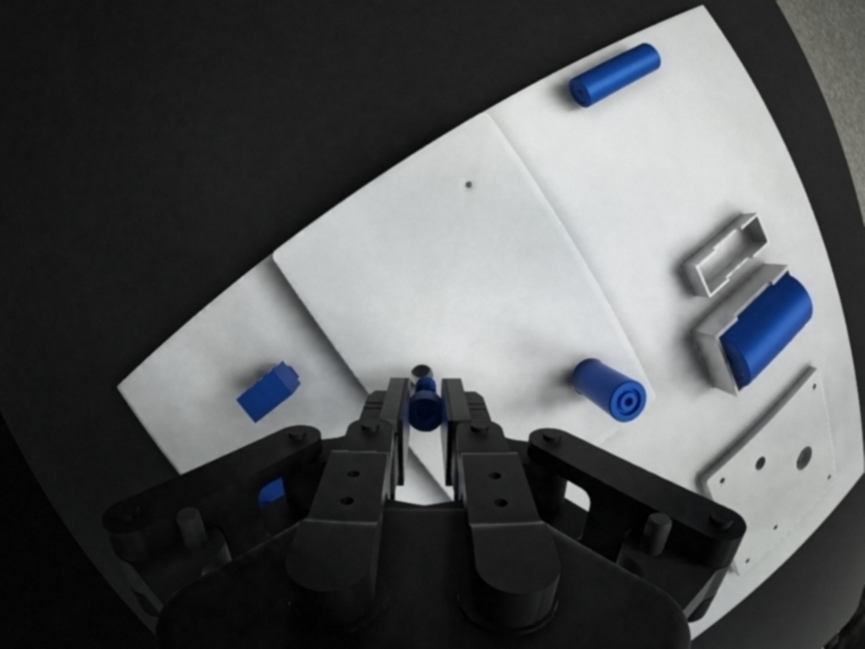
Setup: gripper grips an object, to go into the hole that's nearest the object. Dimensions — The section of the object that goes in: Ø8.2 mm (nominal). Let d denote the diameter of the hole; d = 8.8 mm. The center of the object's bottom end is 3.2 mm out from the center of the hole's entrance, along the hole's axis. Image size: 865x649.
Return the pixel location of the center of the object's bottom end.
[425, 386]
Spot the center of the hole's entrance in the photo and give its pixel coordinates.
[421, 375]
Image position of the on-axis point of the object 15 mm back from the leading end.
[425, 400]
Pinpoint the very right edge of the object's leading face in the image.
[436, 384]
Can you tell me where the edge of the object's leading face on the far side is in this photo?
[427, 395]
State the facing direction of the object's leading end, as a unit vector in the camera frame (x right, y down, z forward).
[-0.01, -0.22, 0.98]
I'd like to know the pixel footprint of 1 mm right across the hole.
2.5
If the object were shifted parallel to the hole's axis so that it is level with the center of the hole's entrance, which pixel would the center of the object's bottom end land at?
[425, 384]
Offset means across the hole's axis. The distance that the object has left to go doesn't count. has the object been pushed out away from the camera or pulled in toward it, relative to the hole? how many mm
pushed out away from the camera, 3.8 mm
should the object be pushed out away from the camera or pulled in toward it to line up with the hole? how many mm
pulled in toward the camera, 3.8 mm
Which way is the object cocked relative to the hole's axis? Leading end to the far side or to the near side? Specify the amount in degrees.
4° to the near side
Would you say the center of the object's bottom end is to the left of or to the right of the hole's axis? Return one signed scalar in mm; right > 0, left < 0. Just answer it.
0.8
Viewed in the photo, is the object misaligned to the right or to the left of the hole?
Right
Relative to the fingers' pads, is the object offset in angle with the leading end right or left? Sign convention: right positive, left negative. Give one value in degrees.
0
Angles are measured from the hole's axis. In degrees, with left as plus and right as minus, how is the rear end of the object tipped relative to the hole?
+4°
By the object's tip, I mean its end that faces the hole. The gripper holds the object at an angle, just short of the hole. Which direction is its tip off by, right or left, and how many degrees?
Right, 4 degrees
